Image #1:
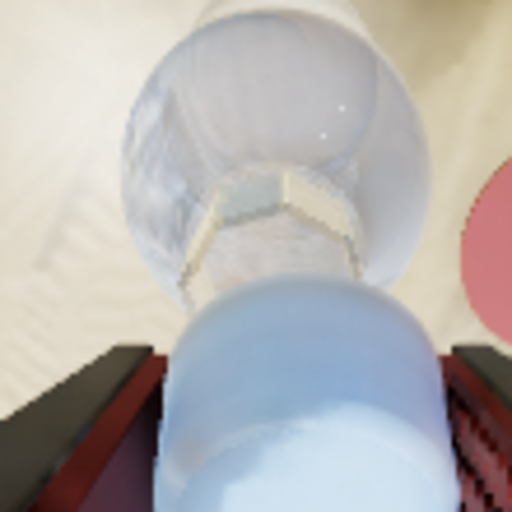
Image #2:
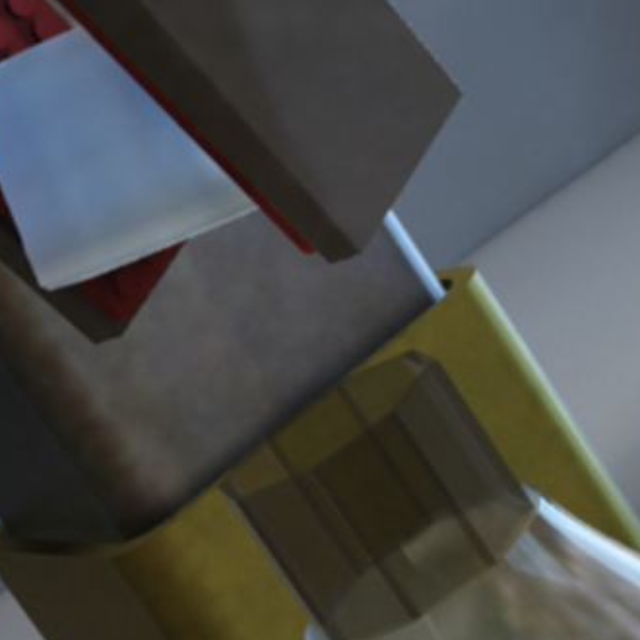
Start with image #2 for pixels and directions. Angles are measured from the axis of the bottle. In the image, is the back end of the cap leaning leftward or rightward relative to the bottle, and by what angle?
Rightward, 11°

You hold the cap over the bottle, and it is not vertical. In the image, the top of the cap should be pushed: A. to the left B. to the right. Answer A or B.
A

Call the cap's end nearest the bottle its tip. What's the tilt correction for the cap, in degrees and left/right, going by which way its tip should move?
11° right

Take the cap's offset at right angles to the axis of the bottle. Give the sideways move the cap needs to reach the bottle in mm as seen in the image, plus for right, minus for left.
+0.6 mm

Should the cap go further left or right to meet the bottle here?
right

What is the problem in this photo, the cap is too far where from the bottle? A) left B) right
A

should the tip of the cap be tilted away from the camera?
yes

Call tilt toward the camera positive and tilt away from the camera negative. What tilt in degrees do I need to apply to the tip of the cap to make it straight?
-8°

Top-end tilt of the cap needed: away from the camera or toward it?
The top end needs tilting 8° toward the camera.

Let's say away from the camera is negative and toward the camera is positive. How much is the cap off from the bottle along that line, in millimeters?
-4.2 mm

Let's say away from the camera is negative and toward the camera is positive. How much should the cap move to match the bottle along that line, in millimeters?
+4.2 mm

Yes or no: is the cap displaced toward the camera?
No
